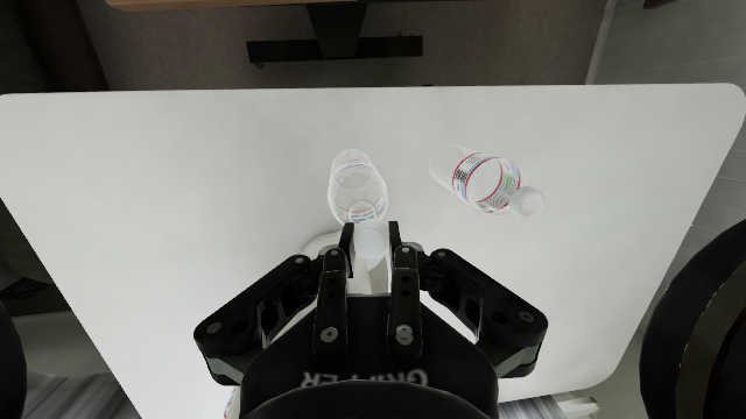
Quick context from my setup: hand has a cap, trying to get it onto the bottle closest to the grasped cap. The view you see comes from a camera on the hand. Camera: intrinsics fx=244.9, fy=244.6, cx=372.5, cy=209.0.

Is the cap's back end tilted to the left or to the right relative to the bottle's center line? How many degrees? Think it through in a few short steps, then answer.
Leading end at (371, 235)
10 mm back along its center line: (371, 242)
If it were straight, that would be at (373, 242)
The difference has a component of 1.9 px to the left
At about 1.41 px/mm, that's 1.9 / 1.41 = 1.3 mm
Its back end leans asin(1.3 / 10) = 7° that way, so its leading end points to the right
Final answer: 7 deg left
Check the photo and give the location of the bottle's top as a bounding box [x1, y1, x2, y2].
[349, 206, 376, 230]
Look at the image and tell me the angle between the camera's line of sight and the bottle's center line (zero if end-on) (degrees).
25
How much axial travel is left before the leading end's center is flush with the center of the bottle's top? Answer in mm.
26.9 mm
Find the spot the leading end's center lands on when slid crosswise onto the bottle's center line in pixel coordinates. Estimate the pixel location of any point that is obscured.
(366, 233)
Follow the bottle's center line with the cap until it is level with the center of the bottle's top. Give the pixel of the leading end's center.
(367, 220)
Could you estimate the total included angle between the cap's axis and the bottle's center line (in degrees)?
8
